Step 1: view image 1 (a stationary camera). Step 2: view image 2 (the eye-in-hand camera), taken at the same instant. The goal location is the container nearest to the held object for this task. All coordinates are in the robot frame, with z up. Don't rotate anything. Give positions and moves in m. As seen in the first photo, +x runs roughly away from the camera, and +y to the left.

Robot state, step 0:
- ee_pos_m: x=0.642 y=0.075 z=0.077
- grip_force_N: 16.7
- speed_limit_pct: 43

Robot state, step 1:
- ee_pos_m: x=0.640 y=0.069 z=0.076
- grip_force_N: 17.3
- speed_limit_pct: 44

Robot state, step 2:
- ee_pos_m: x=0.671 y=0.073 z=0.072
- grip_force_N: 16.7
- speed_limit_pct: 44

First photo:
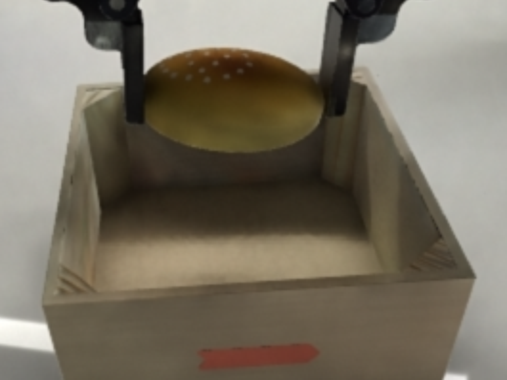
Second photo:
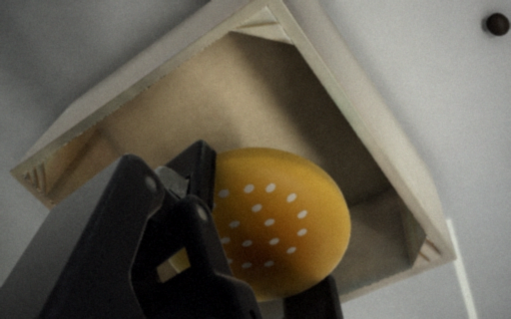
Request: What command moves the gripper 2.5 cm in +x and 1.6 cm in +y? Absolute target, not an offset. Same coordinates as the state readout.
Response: x=0.696 y=0.089 z=0.072
